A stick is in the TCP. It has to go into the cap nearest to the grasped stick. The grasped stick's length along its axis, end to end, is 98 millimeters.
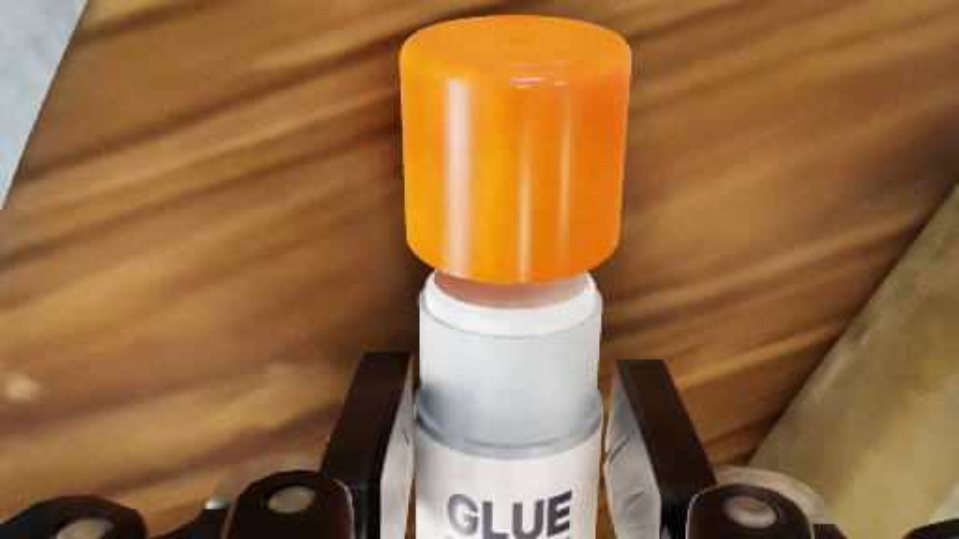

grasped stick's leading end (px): [510, 275]
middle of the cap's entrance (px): [512, 233]
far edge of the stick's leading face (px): [511, 244]
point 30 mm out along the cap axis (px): [510, 420]
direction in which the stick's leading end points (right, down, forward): [0.00, -0.92, -0.38]
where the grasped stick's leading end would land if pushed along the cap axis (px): [511, 233]

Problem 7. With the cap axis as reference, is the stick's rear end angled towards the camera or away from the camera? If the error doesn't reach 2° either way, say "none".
towards
